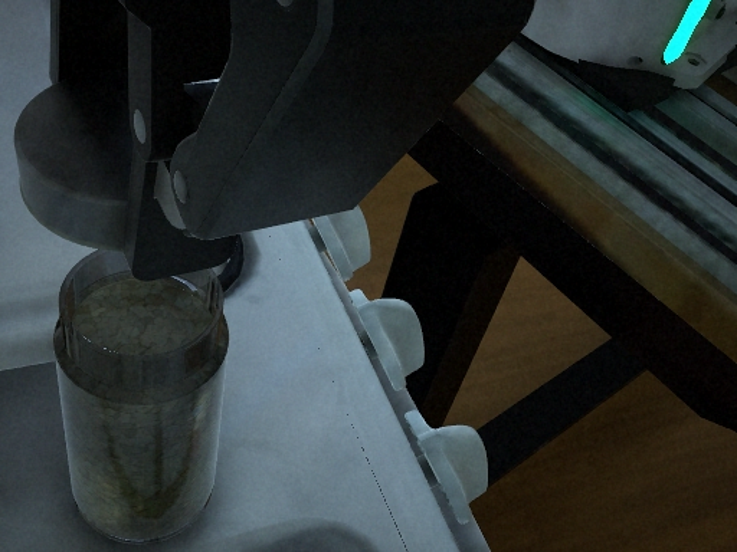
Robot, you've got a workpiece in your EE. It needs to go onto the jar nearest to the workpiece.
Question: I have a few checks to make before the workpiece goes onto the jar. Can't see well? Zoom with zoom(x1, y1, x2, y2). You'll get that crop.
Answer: zoom(0, 10, 440, 450)
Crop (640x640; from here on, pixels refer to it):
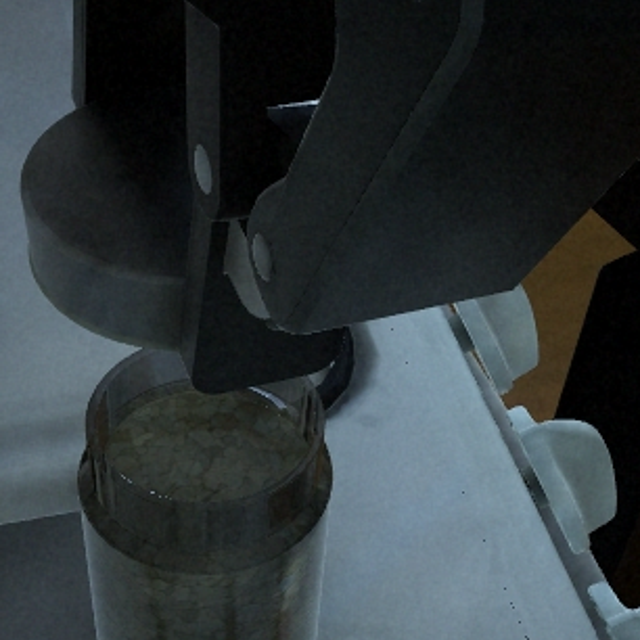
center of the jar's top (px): (207, 416)
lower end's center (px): (191, 245)
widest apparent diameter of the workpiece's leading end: 315 px
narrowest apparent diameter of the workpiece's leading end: 202 px
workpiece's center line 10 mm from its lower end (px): (187, 192)
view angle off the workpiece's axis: 49°
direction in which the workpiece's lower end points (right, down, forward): [-0.14, 0.68, 0.72]
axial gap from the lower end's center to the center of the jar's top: 33 mm
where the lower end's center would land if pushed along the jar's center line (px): (194, 391)

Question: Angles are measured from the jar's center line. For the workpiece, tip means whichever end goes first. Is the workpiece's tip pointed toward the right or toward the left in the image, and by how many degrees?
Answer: Toward the right, 2°

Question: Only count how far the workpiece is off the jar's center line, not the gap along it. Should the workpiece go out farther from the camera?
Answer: No
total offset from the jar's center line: 6 mm
